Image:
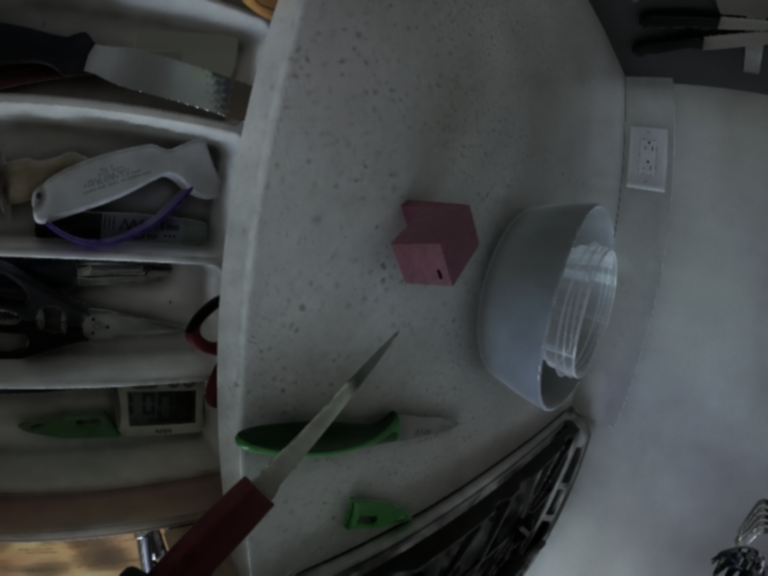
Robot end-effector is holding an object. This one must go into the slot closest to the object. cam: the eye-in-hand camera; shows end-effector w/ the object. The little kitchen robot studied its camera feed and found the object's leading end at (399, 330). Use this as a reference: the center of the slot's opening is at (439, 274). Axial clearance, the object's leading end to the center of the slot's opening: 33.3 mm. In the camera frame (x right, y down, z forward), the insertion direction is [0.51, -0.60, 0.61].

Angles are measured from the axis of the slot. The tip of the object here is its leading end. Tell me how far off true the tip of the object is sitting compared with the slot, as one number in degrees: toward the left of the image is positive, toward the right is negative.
-3°

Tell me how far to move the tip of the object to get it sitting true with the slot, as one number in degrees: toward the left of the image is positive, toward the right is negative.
3°

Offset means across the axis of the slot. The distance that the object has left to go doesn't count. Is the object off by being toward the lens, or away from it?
Away from the lens, 4.5 mm.

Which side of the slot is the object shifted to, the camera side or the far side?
The far side, 4.5 mm.

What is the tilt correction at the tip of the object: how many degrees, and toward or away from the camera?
2° away from the camera

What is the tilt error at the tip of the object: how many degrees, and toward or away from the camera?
2° toward the camera

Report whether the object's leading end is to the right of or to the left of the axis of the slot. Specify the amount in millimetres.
left, 0.2 mm
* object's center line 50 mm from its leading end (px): (316, 428)
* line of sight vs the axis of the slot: 45°
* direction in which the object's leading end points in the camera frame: [0.56, -0.59, 0.58]
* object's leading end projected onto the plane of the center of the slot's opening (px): (435, 279)
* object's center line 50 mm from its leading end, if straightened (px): (322, 432)
